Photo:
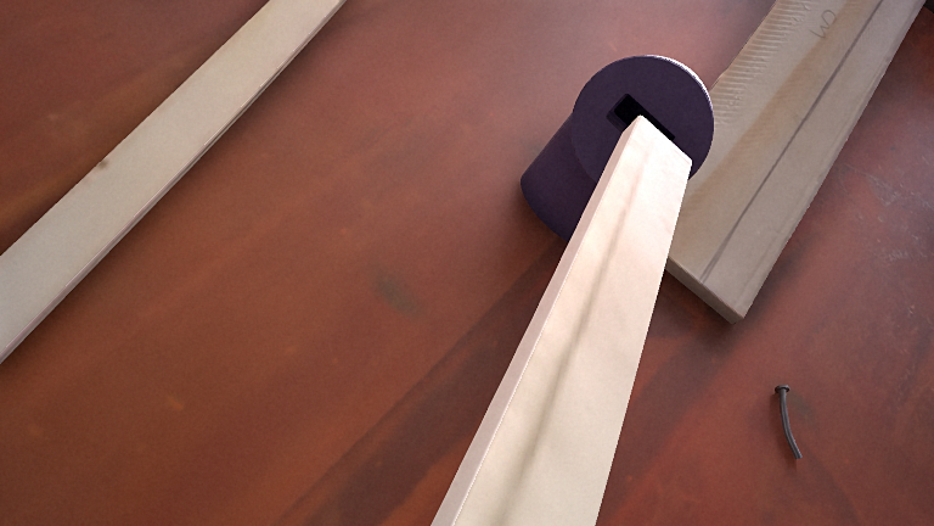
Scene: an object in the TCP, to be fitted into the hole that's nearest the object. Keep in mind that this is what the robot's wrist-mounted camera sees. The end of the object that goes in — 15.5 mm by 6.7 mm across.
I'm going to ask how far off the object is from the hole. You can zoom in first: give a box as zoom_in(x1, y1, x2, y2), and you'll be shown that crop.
zoom_in(550, 50, 770, 270)
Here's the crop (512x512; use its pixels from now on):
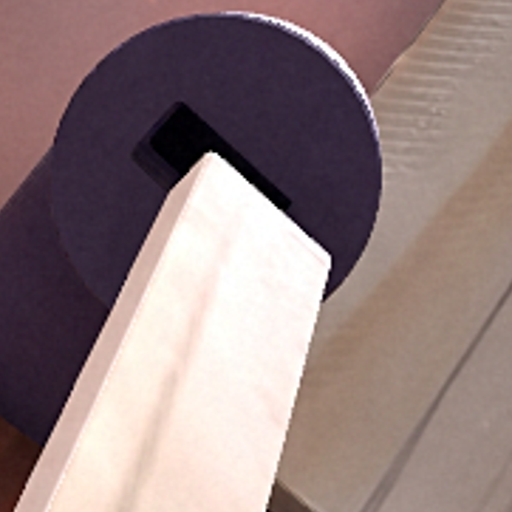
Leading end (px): (250, 225)
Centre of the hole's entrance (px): (211, 181)
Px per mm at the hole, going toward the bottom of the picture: 9.8
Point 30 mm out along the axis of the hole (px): (189, 207)
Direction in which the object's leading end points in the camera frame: [0.29, -0.40, 0.87]

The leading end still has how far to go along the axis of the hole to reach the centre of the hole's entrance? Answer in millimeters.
Hard to tell from nearly end-on: roughly 11 to 35 mm. A look from the side would help.
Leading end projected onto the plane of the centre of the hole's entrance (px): (261, 204)

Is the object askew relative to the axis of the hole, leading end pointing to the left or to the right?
Right

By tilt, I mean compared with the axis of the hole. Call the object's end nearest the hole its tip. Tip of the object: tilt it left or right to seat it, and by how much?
Left by 3.0°

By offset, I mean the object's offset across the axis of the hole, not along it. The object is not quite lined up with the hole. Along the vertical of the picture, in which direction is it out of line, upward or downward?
Downward

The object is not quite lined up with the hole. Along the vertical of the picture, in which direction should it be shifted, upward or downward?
Upward

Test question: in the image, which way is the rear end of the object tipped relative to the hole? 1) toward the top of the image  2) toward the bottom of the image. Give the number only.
2
